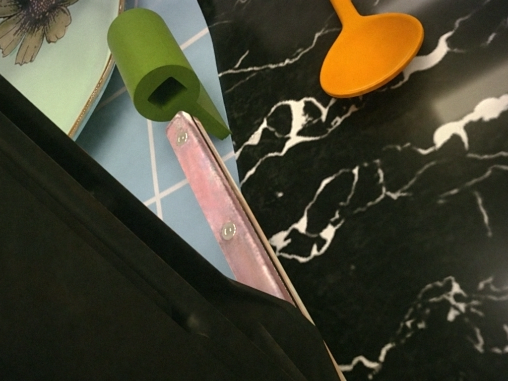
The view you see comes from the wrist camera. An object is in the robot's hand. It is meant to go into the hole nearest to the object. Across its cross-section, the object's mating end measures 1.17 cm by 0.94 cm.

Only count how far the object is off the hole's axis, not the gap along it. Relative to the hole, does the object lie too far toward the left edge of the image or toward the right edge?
It lies too far toward the left edge.

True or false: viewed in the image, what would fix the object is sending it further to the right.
True

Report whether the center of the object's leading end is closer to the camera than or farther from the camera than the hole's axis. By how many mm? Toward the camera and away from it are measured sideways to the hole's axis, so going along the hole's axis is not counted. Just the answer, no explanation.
0 mm

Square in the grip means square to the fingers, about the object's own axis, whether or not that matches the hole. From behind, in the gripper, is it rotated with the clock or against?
against

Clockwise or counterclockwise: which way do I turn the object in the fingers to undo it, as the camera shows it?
clockwise

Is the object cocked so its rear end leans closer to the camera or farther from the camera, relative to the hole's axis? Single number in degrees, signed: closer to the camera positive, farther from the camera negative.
0

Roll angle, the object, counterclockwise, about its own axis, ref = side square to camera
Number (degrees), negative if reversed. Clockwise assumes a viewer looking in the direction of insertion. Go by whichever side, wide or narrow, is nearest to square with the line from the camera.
31

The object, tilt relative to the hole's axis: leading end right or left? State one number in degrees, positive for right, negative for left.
0

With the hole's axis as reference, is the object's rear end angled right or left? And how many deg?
0°

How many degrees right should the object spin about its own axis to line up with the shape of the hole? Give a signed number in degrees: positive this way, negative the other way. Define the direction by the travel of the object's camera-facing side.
9
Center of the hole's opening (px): [167, 94]
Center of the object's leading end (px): [180, 122]
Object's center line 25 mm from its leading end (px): [202, 164]
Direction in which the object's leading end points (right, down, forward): [-0.40, -0.68, 0.61]
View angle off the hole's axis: 39°

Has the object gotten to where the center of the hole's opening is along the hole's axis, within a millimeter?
No
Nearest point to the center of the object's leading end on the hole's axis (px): [181, 122]
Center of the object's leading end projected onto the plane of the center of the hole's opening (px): [166, 94]
